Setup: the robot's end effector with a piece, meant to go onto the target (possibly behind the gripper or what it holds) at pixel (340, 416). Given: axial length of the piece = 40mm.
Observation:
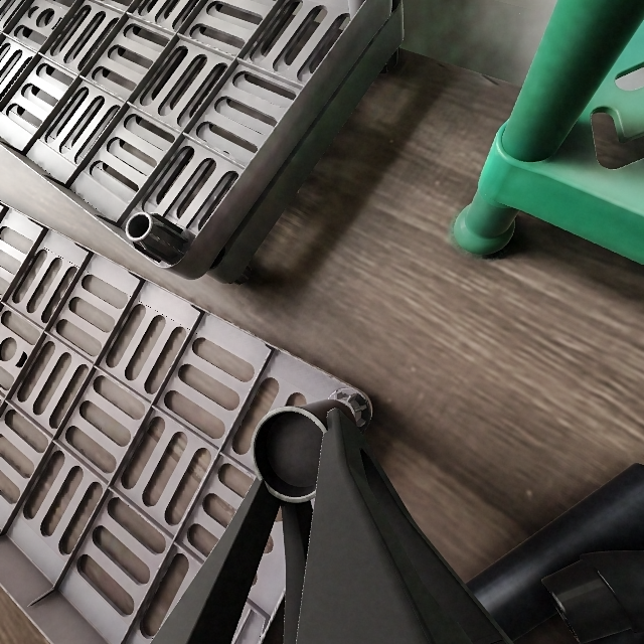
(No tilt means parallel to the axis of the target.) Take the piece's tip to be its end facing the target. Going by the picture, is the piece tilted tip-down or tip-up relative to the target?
tip-up
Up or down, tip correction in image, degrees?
Down 5°
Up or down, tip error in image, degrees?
Up 5°
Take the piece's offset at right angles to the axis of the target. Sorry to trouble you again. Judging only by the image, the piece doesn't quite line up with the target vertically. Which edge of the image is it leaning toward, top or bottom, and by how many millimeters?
Bottom, 3 mm
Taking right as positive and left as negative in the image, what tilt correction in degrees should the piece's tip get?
-6°
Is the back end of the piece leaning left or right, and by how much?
Left, 6°
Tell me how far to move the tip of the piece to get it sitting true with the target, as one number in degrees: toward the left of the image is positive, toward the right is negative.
6°
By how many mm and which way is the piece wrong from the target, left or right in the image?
2 mm left
